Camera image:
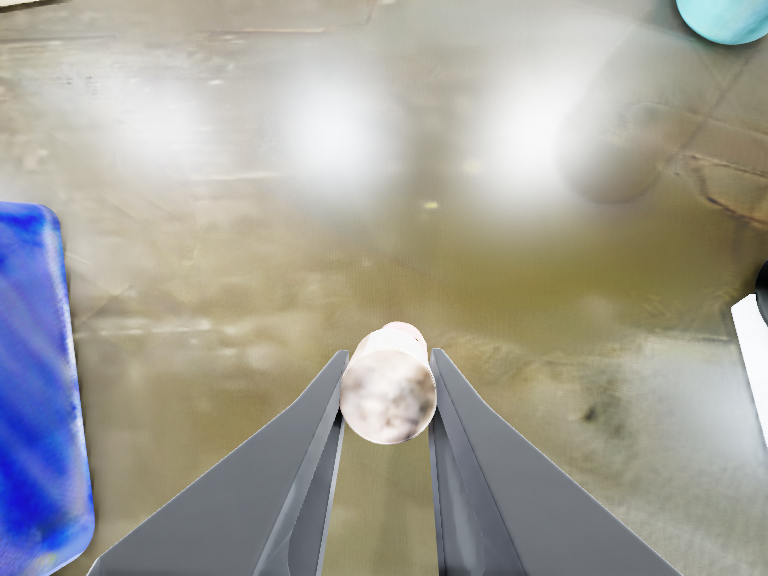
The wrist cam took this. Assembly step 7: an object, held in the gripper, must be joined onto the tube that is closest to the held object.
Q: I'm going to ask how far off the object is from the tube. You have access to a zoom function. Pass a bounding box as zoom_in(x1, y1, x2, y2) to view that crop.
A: zoom_in(350, 290, 500, 440)
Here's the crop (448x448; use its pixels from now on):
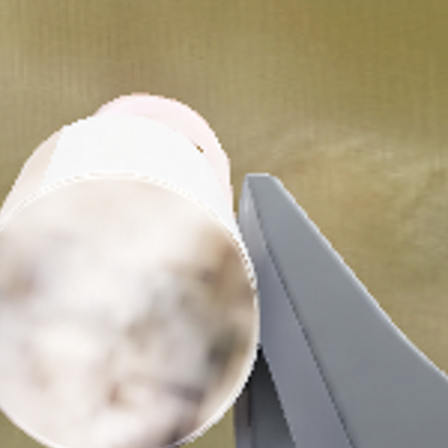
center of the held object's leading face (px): (117, 221)
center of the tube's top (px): (157, 193)
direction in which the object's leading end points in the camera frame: [0.03, -0.03, 1.00]
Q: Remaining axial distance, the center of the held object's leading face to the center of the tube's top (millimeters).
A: Can't tell exactly when looking along the axis: probably 10 to 26 mm. A side view would settle it.
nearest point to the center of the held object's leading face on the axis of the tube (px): (162, 203)
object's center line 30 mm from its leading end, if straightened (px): (120, 260)
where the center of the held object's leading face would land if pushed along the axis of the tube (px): (116, 209)
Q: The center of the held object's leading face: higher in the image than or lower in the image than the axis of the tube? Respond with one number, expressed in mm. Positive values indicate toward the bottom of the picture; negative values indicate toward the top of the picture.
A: 2
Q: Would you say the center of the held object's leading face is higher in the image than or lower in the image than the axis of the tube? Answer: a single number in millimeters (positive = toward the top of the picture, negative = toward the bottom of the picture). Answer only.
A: -2
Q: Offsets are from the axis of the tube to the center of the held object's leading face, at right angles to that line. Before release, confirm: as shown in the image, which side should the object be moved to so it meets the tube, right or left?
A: Right
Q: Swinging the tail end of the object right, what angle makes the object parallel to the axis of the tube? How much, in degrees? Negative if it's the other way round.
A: 1
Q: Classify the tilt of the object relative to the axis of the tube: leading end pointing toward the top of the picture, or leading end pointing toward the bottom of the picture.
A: up
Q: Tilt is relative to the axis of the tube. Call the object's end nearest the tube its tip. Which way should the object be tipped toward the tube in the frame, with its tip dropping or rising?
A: dropping
